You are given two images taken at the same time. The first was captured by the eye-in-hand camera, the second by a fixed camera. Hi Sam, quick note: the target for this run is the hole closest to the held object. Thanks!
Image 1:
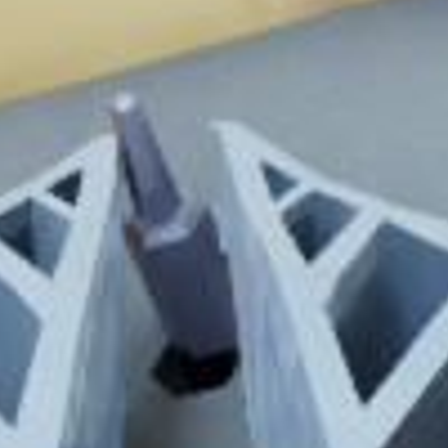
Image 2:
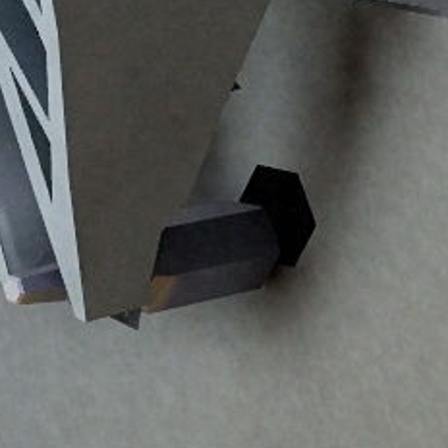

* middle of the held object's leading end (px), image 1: (213, 333)
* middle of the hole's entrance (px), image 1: (197, 362)
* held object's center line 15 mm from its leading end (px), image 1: (155, 198)
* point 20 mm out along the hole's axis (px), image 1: (123, 174)
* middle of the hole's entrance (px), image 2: (275, 215)
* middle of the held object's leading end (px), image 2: (251, 242)
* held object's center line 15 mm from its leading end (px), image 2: (112, 272)
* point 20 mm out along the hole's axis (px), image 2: (82, 256)
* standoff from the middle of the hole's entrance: 0.7 mm
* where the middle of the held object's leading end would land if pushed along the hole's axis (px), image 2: (257, 241)
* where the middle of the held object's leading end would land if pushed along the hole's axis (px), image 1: (215, 339)

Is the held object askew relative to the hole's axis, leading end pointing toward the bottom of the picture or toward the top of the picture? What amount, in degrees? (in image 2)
0°

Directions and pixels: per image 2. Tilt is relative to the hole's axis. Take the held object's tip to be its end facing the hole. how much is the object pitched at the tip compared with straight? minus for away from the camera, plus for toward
-2°

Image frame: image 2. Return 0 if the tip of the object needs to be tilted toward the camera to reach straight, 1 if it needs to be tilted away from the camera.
0

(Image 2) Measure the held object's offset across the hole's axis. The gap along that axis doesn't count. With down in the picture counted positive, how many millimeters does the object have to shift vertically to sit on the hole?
-1.6 mm

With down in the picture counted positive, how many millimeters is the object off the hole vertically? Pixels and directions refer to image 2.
1.6 mm

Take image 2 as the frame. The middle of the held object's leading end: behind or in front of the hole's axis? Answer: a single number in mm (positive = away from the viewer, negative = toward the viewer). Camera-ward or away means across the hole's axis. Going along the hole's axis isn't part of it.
+2.4

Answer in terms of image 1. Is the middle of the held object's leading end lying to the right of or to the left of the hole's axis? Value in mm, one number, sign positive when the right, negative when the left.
+2.1

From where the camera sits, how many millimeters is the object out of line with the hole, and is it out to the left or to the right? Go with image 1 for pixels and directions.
2.1 mm, to the right

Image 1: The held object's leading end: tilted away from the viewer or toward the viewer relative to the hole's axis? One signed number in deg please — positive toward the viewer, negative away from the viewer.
0

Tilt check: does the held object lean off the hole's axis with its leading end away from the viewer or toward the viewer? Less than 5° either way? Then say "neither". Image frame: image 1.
neither
